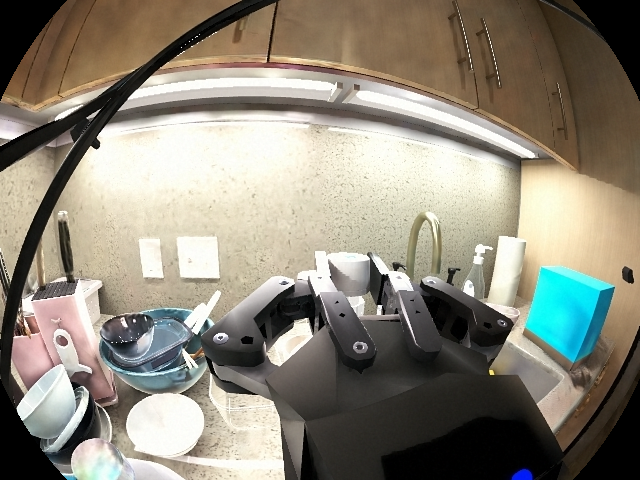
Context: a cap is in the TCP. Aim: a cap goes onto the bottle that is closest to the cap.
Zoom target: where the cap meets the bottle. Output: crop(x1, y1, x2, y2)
crop(280, 230, 380, 330)
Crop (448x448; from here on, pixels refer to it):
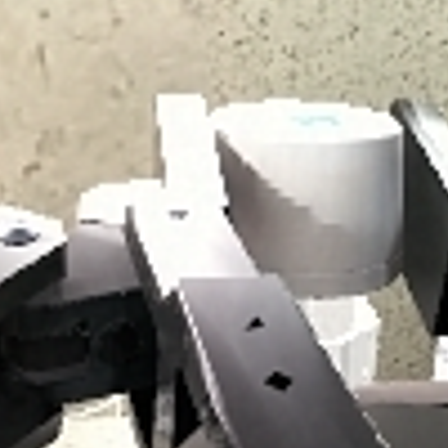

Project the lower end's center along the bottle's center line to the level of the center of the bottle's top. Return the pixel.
[293, 305]

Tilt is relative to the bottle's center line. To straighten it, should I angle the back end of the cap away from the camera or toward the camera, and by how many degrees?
Toward the camera, 2.4 degrees

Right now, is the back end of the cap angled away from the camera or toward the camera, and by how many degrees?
Away from the camera, 2.4 degrees

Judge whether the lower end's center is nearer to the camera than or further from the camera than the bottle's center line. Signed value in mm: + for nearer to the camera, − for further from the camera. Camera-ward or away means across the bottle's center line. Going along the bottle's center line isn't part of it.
-1.9

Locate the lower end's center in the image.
[296, 264]

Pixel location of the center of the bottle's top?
[293, 310]

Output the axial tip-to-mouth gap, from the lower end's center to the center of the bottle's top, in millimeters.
7.0 mm

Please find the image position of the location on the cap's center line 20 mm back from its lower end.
[304, 138]
